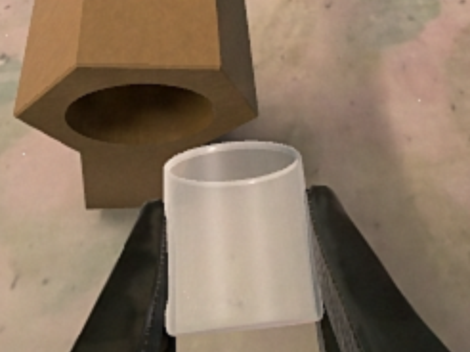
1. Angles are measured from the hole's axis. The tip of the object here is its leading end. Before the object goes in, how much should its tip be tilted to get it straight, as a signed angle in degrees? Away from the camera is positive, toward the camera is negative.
+2°
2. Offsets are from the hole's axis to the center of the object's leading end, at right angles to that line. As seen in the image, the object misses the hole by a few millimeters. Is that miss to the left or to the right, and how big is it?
To the right, 18 mm
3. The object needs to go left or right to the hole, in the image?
Left
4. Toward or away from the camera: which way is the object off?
Toward the camera
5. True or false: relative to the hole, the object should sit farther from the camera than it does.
True
